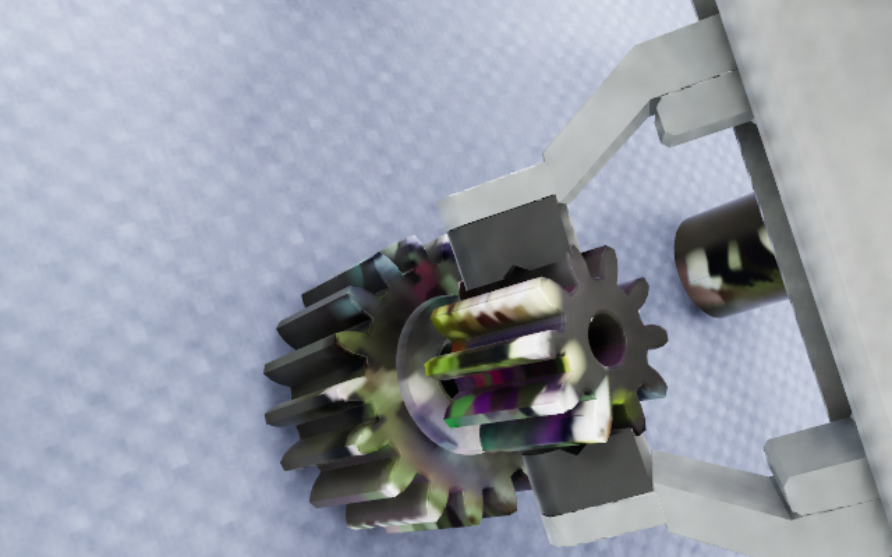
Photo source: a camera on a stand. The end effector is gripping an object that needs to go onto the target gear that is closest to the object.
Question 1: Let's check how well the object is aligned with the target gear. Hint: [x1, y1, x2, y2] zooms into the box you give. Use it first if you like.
[350, 220, 670, 540]
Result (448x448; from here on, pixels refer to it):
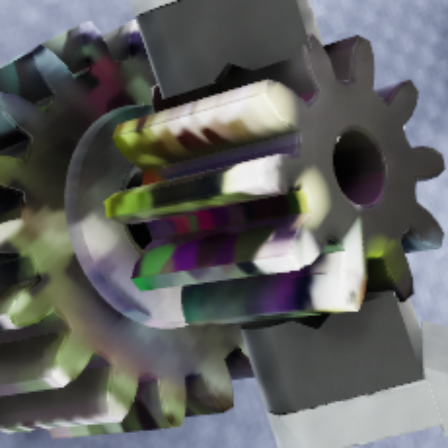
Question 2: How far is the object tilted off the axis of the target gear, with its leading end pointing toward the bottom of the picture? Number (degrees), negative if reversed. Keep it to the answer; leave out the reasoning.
-4
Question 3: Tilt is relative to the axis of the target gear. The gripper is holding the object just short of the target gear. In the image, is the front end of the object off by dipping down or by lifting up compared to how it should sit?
up
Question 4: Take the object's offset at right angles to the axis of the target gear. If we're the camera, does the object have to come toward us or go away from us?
toward us
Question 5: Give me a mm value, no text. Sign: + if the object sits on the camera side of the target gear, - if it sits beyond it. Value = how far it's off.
-3
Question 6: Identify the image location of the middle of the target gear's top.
(167, 211)
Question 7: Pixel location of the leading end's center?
(200, 200)
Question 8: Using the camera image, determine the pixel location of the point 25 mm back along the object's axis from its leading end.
(360, 167)
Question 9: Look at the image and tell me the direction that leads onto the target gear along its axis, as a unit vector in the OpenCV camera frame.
[-0.61, 0.27, 0.74]
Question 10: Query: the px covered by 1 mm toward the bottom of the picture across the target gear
8.3
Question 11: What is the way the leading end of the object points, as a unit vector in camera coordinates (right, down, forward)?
[-0.63, 0.21, 0.75]
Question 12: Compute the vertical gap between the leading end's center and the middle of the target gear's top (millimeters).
3 mm
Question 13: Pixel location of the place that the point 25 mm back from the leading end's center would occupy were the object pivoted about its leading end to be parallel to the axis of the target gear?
(356, 153)
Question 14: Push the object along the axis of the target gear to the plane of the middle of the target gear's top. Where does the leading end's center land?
(183, 206)
